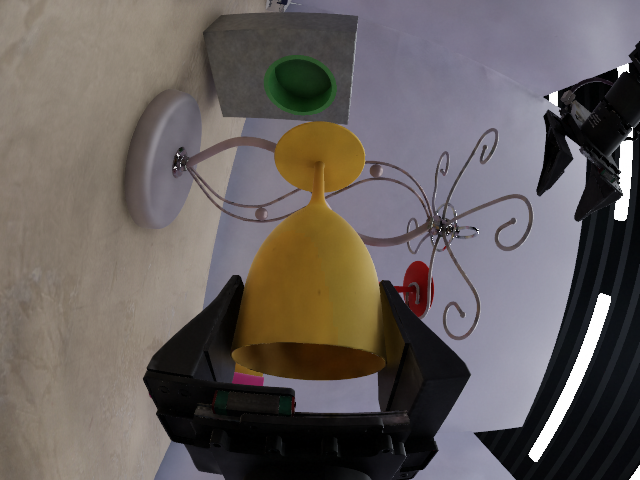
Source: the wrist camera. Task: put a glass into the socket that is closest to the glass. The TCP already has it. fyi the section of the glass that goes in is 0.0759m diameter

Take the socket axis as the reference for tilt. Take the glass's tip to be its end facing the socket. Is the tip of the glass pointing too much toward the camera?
No

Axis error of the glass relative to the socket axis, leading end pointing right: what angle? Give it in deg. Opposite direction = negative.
-4

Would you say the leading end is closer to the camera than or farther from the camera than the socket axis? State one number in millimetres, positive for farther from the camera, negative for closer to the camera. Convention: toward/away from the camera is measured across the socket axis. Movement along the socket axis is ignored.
-31.3

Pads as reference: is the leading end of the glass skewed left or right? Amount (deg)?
2 degrees right

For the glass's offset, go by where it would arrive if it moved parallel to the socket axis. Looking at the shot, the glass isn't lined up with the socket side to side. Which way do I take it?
Left

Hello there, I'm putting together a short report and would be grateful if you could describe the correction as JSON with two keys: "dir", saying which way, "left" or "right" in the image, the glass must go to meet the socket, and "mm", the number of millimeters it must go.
{"dir": "left", "mm": 37.6}
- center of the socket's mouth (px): x=299, y=86
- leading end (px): x=319, y=158
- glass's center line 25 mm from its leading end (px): x=318, y=178
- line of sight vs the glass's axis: 39 degrees
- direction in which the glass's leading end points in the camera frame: [0.04, -0.81, 0.59]
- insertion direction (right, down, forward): [0.13, -0.86, 0.49]
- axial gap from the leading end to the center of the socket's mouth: 143.2 mm
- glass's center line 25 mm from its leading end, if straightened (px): x=315, y=180
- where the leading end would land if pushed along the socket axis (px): x=336, y=74
